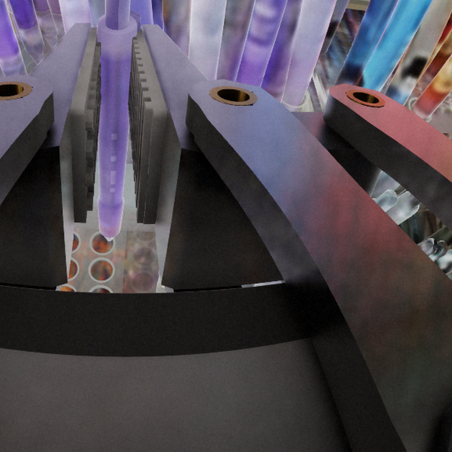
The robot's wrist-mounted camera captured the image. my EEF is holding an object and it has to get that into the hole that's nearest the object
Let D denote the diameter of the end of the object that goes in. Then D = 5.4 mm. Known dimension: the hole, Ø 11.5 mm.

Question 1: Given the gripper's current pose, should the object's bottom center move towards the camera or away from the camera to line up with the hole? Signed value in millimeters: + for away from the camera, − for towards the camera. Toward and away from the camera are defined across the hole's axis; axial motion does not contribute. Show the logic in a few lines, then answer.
Bottom at (109, 240), hole at (102, 242)
Gap along the axis ≈ 4.4 mm
Pushed straight in, it lands at (109, 242)
Its miss has a component of 1.3 px towards the camera
Scale that way ≈ 1.78 px/mm
Offset = 1.3 / 1.78 = 0.7 mm
So: 0.7
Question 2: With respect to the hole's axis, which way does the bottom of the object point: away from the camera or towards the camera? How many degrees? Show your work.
If it were straight, the object would be seen about 16° from end-on
It's seen about 23° from end-on
Its top leans 23 - 16 = 7° away from the camera, so its bottom points towards the camera
So: 7 degrees towards
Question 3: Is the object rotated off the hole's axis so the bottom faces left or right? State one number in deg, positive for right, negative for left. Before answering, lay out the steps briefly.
Bottom at (109, 240)
50 mm back along its center line: (111, 193)
If it were straight, that would be at (103, 207)
The difference has a component of 9.9 px right
At about 2.48 px/mm, that's 9.9 / 2.48 = 4.0 mm
Its top leans asin(4.0 / 50) = 5° that way, so its bottom points left
So: -5
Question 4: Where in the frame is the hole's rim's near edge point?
(104, 253)
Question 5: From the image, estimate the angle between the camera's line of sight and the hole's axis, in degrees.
16
